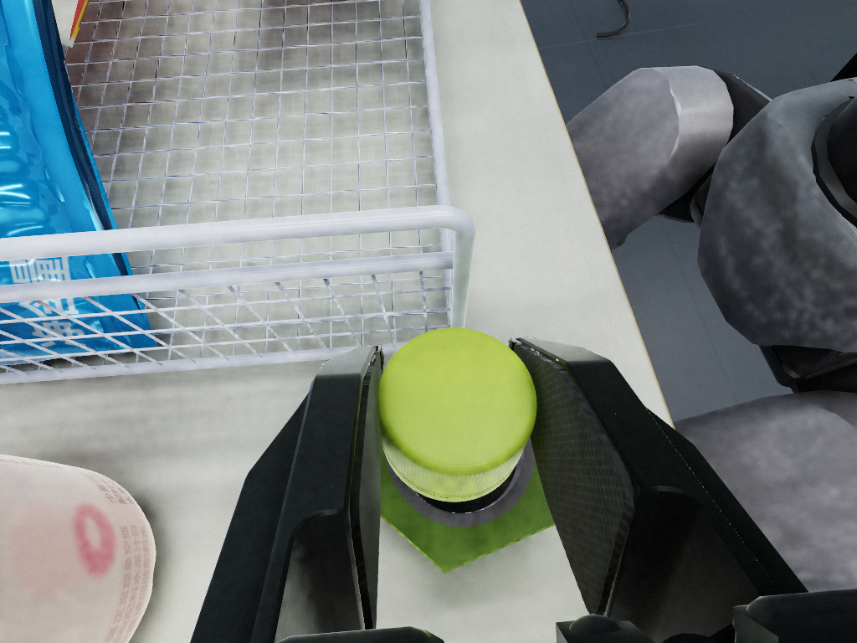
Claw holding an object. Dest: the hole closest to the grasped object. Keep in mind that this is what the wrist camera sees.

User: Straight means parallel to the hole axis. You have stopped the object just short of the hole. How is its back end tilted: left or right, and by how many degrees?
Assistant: Right, 3°
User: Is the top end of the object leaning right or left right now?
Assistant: Right
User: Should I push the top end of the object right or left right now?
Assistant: Left
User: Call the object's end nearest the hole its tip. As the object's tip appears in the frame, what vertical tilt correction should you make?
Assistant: Tip tilted up
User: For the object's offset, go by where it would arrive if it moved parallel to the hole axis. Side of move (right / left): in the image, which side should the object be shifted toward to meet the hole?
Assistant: Right
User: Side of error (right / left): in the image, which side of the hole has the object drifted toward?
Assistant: Left
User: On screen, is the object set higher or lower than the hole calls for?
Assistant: higher
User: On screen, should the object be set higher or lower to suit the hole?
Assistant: lower
